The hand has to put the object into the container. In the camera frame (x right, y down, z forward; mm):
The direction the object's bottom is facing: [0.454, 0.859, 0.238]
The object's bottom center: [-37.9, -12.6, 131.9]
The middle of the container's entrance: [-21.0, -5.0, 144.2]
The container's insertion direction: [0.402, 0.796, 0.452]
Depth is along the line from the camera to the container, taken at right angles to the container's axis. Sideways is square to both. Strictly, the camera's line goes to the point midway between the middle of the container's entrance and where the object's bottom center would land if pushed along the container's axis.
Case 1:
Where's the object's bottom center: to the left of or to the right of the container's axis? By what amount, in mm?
left, 12 mm
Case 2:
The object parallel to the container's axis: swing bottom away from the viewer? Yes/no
yes
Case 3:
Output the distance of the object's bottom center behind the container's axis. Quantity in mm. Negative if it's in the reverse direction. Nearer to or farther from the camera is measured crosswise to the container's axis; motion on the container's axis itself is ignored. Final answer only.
-2
